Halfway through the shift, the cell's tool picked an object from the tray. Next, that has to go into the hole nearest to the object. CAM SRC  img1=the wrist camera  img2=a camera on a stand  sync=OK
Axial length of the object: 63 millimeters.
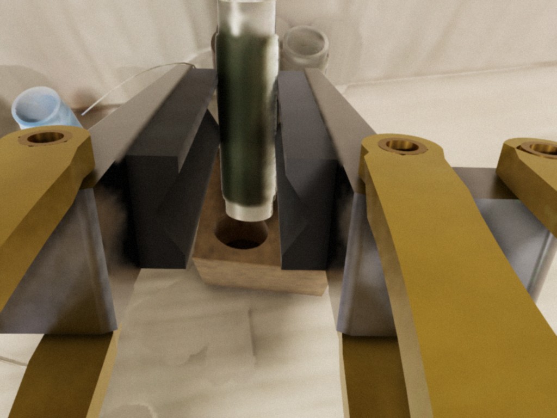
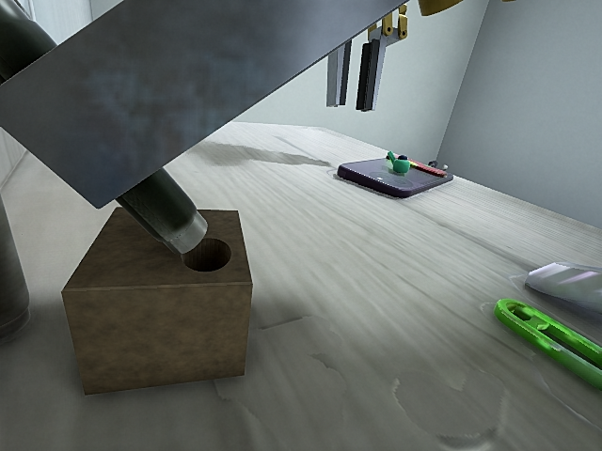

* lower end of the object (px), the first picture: [249, 212]
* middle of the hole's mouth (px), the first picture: [240, 229]
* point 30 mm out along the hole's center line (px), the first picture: [235, 188]
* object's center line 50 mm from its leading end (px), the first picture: [247, 51]
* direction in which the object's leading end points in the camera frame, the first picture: [-0.02, 0.86, 0.51]
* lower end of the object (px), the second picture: [190, 236]
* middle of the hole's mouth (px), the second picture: [206, 253]
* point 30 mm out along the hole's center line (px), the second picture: [208, 148]
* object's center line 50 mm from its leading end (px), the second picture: [23, 55]
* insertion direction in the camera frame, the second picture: [-0.14, 0.89, 0.42]
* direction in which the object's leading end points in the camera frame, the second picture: [0.43, 0.70, 0.57]
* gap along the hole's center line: 4.2 mm
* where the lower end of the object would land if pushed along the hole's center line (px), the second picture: [190, 249]
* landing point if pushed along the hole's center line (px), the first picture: [249, 217]

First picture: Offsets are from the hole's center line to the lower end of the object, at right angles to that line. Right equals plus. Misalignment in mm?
3.3 mm

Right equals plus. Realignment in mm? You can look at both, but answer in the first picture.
-3.3 mm

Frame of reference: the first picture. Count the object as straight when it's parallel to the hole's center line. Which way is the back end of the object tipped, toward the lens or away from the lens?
Away from the lens

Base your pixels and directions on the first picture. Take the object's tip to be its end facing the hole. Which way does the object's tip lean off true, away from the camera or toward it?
Toward

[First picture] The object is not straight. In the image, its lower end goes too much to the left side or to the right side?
left

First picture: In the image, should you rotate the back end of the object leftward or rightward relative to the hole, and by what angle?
Leftward, 3.8°

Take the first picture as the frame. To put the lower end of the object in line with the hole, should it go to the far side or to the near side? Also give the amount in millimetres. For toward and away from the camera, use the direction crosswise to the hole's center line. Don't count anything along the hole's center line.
near side, 4.0 mm

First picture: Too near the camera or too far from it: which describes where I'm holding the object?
Too far from it.

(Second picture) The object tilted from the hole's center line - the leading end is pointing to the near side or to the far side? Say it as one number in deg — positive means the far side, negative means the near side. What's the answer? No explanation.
3.3

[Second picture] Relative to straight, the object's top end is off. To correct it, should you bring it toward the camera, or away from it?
away
